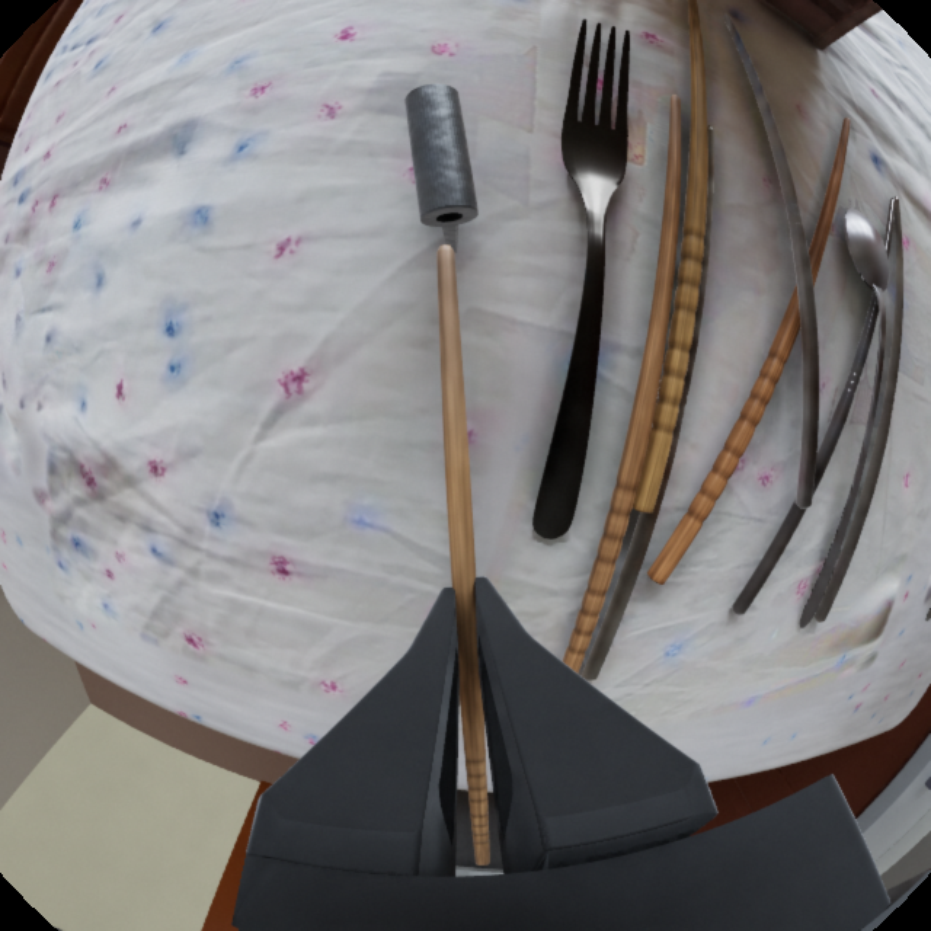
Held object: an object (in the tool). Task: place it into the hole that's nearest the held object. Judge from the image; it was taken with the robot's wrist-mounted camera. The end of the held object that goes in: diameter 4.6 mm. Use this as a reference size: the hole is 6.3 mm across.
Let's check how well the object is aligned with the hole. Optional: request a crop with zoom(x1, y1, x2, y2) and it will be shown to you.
zoom(300, 140, 520, 360)
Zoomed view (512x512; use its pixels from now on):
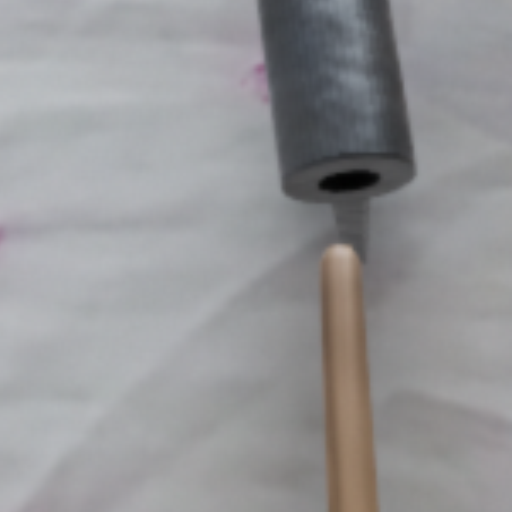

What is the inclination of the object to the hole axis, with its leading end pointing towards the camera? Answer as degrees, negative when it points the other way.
0

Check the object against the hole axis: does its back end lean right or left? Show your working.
Leading end at (339, 248)
20 mm back along its center line: (350, 452)
If it were straight, that would be at (367, 450)
The difference has a component of 17.0 px left
At about 10.7 px/mm, that's 17.0 / 10.7 = 1.6 mm
Its back end leans asin(1.6 / 20) = 5° that way, so its leading end points right
Answer: Left

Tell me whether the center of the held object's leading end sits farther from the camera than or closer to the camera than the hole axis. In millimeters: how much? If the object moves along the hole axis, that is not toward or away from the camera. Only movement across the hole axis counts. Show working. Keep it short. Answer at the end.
Leading end at (339, 248), hole at (349, 181)
Gap along the axis ≈ 8.5 mm
Pushed straight in, it lands at (328, 168)
Its miss has a component of 15.6 px closer to the camera
Scale that way ≈ 3.3 px/mm
Offset = 15.6 / 3.3 = 4.7 mm
Answer: 4.7 mm closer

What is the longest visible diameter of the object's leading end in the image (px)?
42

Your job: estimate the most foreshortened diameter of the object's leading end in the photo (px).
11

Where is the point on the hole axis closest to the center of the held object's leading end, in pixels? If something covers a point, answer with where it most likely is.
(360, 258)

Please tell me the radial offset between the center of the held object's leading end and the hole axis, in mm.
5.1
